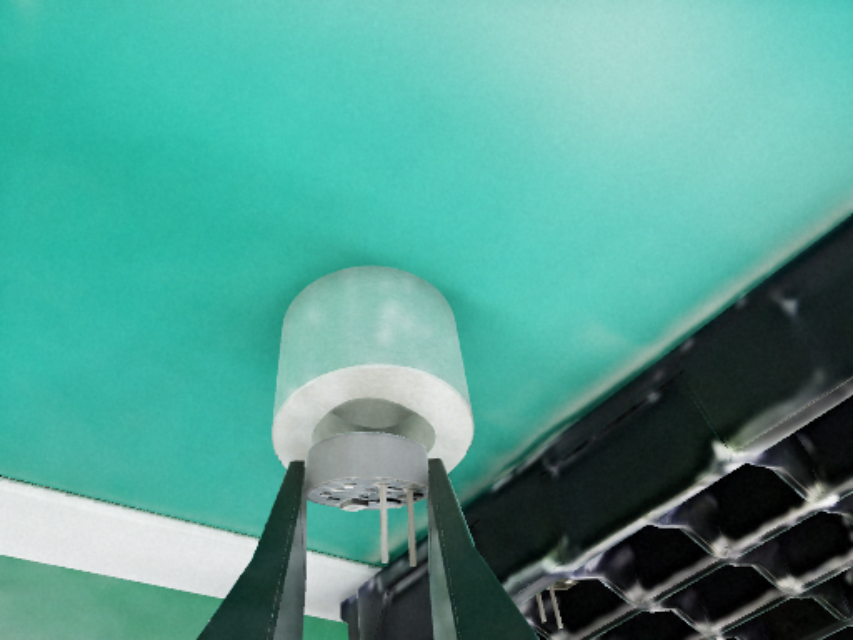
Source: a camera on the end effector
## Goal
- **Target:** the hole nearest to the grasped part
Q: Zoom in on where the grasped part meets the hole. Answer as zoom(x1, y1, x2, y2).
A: zoom(200, 290, 550, 640)
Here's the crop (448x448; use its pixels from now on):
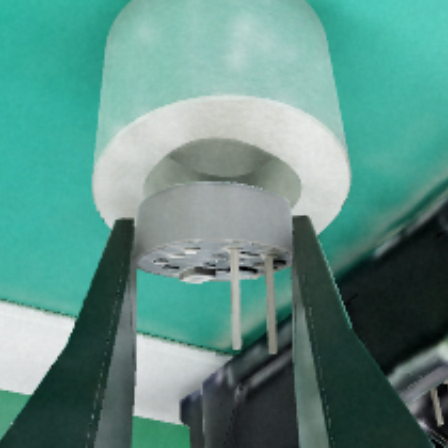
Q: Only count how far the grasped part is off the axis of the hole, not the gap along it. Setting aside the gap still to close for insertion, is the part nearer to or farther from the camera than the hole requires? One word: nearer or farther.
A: nearer
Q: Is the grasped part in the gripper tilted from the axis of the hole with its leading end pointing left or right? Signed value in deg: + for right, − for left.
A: 1
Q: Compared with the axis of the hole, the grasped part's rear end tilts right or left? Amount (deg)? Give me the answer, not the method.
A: 1 degree left
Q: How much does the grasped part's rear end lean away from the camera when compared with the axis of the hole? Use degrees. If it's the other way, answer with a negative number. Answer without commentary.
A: 21
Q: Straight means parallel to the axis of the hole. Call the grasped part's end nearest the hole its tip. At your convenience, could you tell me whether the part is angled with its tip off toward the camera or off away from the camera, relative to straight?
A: Toward
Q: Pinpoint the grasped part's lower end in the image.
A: [214, 204]
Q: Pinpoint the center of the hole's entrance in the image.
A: [223, 190]
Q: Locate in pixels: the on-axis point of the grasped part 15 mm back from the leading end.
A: [216, 289]
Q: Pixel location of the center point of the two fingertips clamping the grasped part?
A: [216, 273]
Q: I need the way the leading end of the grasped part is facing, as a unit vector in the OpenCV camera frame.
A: [-0.06, -0.88, 0.48]
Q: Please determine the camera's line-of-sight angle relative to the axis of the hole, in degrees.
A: 50
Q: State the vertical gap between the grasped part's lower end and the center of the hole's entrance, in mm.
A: 5
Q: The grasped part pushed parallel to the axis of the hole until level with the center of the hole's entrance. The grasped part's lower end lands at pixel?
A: [214, 182]
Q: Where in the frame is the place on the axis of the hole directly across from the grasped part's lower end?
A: [224, 212]
